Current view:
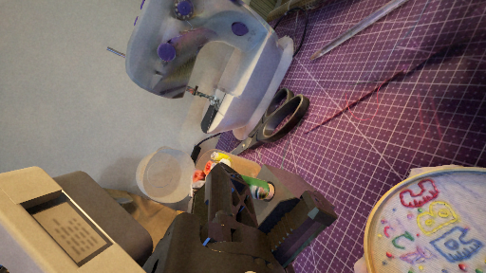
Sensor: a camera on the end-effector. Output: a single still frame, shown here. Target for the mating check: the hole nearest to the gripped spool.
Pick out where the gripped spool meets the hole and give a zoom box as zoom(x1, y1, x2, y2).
zoom(220, 140, 320, 240)
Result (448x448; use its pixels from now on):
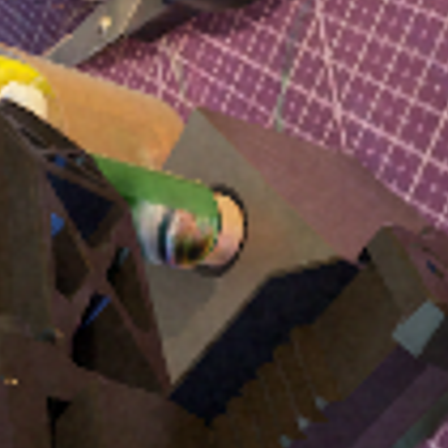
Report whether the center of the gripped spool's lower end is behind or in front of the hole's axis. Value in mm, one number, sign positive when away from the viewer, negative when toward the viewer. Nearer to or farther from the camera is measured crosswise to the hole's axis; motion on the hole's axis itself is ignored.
-1.8
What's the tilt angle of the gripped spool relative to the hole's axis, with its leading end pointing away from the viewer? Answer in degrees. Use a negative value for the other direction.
0
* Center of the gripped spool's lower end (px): (219, 231)
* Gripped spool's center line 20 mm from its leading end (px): (137, 212)
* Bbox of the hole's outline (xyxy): [184, 184, 247, 279]
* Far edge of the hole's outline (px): (185, 224)
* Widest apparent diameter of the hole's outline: 95 px
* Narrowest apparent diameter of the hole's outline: 61 px
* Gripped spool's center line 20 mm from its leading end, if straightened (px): (138, 211)
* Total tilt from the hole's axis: 1 deg
